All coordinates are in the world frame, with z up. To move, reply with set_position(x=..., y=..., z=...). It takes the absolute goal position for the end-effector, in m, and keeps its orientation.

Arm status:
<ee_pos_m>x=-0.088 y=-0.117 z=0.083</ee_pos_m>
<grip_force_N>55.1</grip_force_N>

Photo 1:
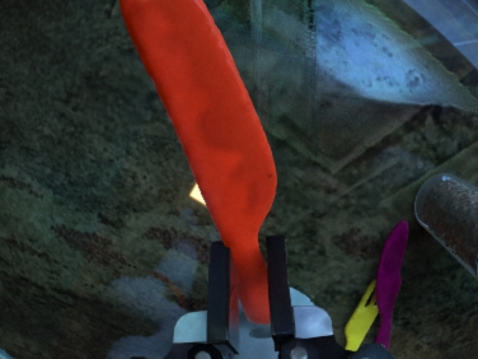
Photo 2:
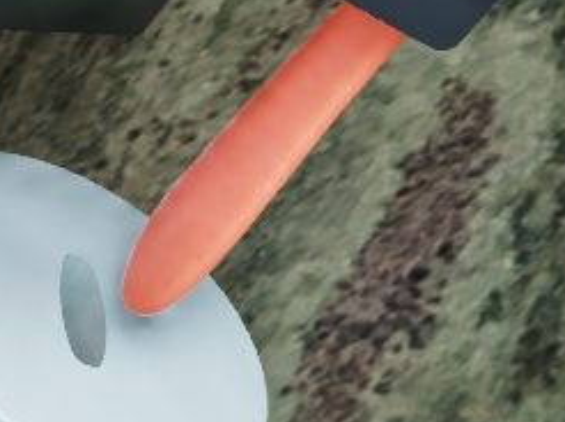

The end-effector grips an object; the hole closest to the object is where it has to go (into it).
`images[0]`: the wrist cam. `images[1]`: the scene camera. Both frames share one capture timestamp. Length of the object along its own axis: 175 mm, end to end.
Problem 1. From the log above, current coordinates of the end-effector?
x=-0.088 y=-0.117 z=0.083

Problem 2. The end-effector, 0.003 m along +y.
set_position(x=-0.088, y=-0.114, z=0.083)
